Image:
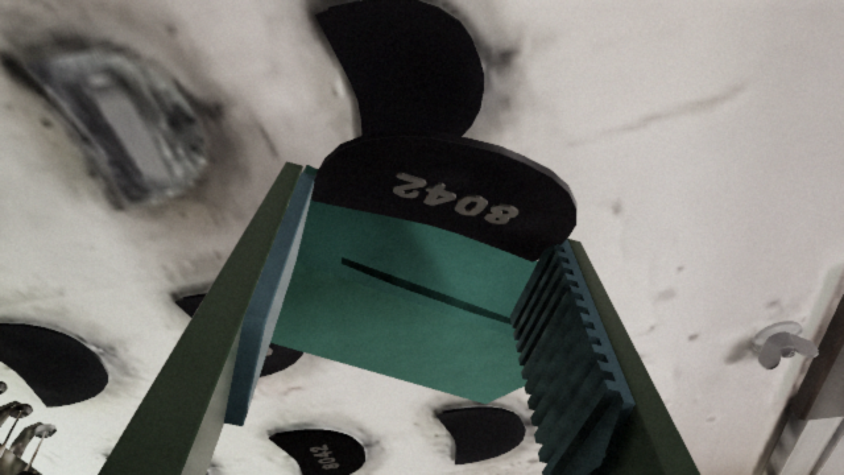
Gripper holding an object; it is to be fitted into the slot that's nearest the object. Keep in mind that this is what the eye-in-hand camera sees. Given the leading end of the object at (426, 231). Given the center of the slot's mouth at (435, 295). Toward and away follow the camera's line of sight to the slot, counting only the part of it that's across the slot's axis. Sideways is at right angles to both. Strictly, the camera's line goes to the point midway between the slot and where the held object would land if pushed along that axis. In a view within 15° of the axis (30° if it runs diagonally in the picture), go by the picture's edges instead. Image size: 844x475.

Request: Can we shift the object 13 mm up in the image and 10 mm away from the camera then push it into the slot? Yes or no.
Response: No. That move goes the wrong way. Tilt the object's back end 19° away from the camera, pivoting on its leading end. Shift the object 13 mm down in the image and 10 mm away from the camera. Then guide it straight in.
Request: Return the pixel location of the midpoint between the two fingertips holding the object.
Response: (423, 250)
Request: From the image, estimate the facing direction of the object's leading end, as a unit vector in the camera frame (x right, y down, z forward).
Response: [-0.29, 0.32, 0.90]
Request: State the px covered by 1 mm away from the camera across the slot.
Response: 2.9
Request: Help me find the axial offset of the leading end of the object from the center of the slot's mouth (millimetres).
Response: 23 mm
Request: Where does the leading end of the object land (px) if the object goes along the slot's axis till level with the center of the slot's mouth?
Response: (380, 275)
